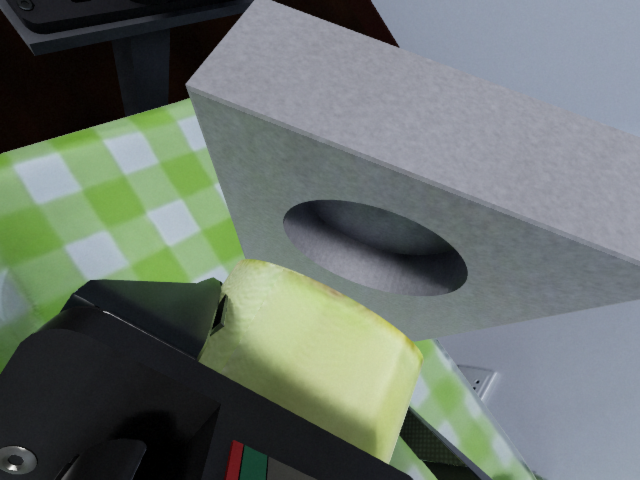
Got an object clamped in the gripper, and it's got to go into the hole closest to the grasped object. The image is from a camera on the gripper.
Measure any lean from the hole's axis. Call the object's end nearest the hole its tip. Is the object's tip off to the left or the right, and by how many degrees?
The right, 6°

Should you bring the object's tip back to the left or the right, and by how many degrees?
The left, 6°

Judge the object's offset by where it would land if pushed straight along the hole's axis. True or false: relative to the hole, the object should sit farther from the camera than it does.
True

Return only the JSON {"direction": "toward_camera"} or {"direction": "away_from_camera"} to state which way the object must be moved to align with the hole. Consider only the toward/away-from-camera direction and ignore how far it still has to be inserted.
{"direction": "away_from_camera"}

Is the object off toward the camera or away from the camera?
toward the camera

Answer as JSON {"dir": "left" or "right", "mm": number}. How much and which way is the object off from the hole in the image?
{"dir": "left", "mm": 9.1}
